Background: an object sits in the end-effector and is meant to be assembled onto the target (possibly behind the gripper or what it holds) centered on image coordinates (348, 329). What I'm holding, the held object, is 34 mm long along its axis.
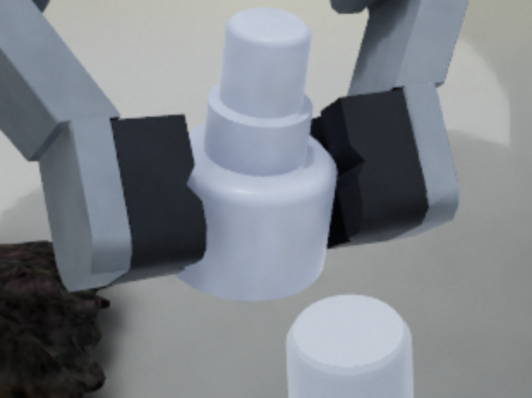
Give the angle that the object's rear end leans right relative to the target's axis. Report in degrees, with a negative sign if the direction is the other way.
+9
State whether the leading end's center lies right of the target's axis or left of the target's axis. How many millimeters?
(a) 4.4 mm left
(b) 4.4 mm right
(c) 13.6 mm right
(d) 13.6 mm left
d
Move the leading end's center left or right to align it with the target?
right
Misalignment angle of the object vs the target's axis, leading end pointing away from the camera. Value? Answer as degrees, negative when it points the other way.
-3
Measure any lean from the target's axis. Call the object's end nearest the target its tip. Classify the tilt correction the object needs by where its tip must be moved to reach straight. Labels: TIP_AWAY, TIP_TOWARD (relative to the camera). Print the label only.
TIP_AWAY
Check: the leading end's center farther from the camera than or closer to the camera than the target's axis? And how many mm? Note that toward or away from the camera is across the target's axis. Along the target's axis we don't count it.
farther, 2.7 mm
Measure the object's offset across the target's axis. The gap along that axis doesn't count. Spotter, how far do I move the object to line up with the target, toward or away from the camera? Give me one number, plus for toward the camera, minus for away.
+2.7 mm
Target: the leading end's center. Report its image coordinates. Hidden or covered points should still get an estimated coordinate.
(243, 252)
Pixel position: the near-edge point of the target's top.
(352, 369)
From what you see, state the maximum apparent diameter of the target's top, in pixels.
118 px
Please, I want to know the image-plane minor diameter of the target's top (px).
77 px
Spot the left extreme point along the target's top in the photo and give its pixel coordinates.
(288, 333)
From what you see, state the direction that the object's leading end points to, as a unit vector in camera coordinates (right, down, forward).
[-0.13, 0.86, 0.50]
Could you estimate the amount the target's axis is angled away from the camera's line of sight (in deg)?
50 degrees
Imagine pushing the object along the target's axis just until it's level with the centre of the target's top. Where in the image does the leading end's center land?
(249, 323)
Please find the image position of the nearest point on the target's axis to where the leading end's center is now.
(345, 258)
